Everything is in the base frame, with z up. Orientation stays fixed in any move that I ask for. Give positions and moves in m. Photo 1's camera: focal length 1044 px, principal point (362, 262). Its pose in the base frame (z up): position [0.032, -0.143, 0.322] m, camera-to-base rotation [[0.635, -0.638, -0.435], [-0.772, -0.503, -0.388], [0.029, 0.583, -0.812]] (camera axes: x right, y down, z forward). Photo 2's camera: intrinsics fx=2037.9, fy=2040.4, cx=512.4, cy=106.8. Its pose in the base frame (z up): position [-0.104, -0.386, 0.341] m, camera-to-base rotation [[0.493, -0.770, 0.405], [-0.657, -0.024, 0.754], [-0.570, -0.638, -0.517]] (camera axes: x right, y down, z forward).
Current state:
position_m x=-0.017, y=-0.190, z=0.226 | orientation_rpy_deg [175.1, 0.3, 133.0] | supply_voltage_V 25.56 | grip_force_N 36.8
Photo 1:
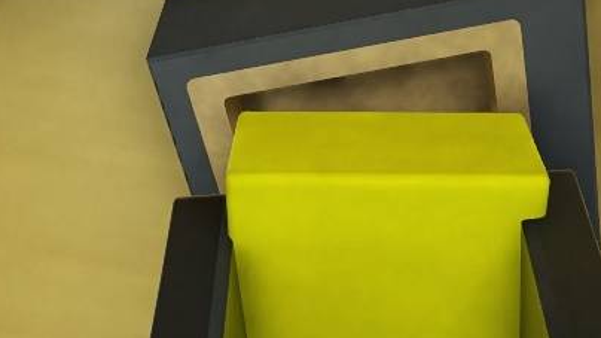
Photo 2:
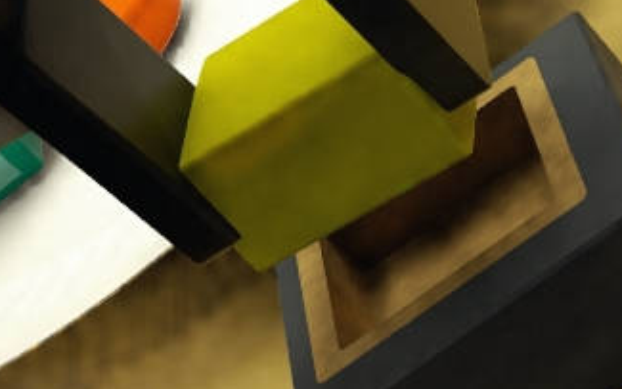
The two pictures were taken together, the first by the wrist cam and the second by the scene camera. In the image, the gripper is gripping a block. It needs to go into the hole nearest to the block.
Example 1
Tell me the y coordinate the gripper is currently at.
-0.190 m
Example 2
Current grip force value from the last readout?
36.8 N
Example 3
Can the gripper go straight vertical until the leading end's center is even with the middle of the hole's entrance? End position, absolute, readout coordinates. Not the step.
x=-0.017, y=-0.190, z=0.215
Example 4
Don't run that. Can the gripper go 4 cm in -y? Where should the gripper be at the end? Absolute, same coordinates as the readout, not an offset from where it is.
x=-0.017, y=-0.230, z=0.226
